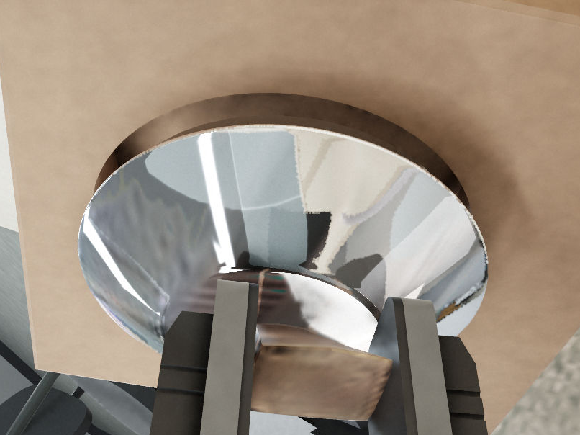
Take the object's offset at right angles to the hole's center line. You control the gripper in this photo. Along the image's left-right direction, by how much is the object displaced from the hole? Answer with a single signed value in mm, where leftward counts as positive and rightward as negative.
-0.8 mm

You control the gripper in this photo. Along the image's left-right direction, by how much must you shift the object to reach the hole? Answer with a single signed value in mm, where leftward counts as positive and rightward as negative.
+0.8 mm

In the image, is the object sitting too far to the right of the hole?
Yes

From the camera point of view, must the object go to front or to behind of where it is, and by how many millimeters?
To behind, 8.7 mm

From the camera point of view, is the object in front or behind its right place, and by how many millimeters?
In front, 8.7 mm

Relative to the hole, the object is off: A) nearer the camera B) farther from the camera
A
